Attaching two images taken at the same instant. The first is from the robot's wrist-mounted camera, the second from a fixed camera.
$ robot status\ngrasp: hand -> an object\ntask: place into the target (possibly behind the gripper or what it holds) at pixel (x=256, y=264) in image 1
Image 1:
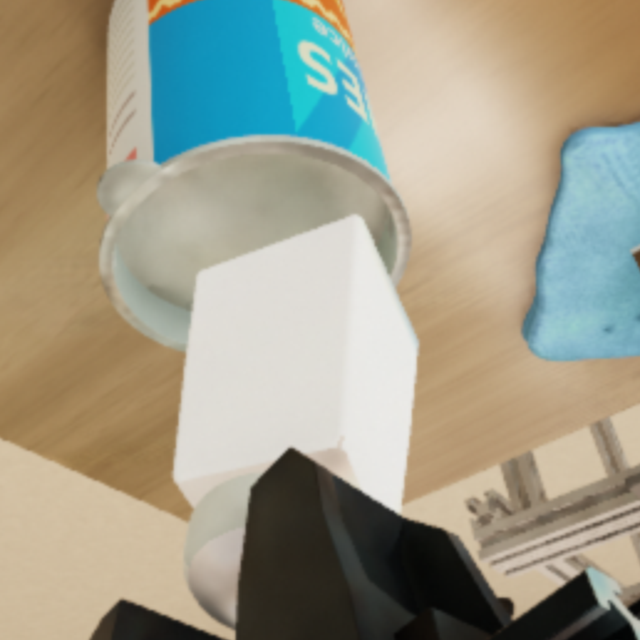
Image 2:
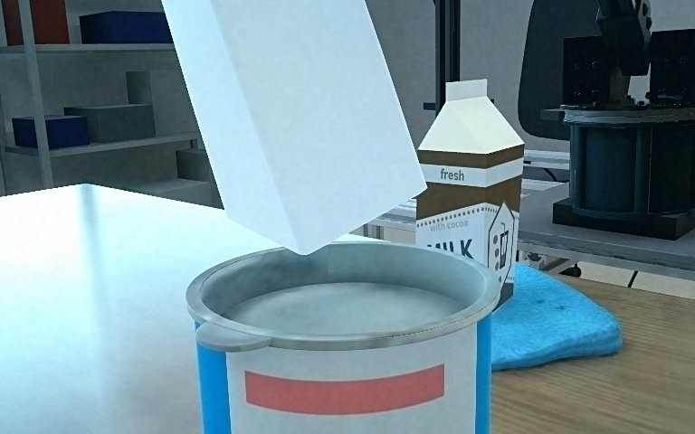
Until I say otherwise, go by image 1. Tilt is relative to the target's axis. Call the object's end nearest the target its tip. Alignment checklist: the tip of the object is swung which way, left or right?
right

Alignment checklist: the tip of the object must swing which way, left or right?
left

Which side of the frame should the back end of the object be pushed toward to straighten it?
Right

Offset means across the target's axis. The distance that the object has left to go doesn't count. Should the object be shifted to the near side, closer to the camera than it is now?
No

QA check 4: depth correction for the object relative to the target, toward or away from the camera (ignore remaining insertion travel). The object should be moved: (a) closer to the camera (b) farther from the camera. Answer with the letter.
b

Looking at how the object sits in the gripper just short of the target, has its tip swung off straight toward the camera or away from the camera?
Its tip has swung 17° away from the camera.

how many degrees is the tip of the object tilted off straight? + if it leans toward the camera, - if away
-17°

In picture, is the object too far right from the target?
Yes

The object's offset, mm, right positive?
9 mm

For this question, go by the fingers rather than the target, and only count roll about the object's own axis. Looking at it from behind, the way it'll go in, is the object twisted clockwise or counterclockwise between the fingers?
clockwise

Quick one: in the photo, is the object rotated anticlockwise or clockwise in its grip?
It's rotated clockwise in its grip.
